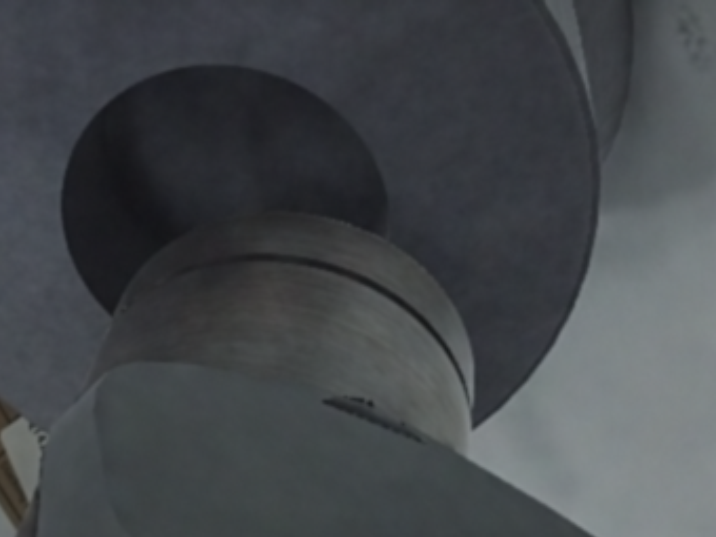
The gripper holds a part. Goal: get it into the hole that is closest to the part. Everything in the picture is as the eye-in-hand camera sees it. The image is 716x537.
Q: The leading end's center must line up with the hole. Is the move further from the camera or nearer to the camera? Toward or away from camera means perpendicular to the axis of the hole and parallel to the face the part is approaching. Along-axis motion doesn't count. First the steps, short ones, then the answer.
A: Leading end at (286, 373), hole at (221, 228)
Gap along the axis ≈ 31.2 mm
Pushed straight in, it lands at (309, 262)
Its miss has a component of 11.9 px further from the camera
Scale that way ≈ 5.53 px/mm
Offset = 11.9 / 5.53 = 2.2 mm
Answer: nearer
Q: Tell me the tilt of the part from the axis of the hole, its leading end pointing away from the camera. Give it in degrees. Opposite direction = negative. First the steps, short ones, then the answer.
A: If it were straight, the part would be seen about 36° from end-on
It's seen about 37° from end-on
Its rear end leans 37 - 36 = 1° further from the camera, so its leading end points nearer to the camera
Answer: -1
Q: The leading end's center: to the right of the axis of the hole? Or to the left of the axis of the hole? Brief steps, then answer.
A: Leading end at (286, 373), hole at (221, 228)
Gap along the axis ≈ 31.2 mm
Pushed straight in, it lands at (309, 262)
Its miss has a component of 93.1 px to the right
Scale that way ≈ 6.22 px/mm
Offset = 93.1 / 6.22 = 15.0 mm
Answer: right
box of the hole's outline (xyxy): [61, 64, 390, 366]
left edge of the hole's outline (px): (62, 188)
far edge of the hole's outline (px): (192, 360)
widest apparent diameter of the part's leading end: 366 px
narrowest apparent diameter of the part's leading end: 294 px
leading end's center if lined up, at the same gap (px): (187, 335)
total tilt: 2°
